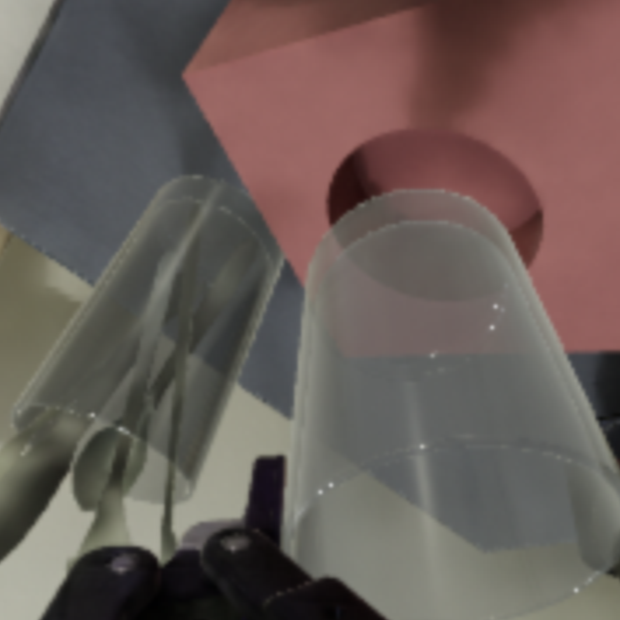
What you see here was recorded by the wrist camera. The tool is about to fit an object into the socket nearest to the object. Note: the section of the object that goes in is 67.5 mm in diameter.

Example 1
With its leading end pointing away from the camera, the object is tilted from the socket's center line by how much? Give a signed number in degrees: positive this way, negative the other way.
15
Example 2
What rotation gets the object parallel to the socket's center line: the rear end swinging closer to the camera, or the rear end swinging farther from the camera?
Farther
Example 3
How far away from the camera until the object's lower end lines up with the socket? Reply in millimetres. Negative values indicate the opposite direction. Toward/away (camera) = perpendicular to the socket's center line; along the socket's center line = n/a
-5.8
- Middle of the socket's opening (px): (430, 226)
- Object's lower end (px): (409, 281)
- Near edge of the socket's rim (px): (460, 133)
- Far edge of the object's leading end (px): (391, 357)
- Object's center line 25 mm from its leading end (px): (417, 334)
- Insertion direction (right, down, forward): [0.30, -0.84, 0.44]
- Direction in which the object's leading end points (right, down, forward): [-0.01, -0.76, 0.64]
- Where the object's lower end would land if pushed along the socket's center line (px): (423, 238)
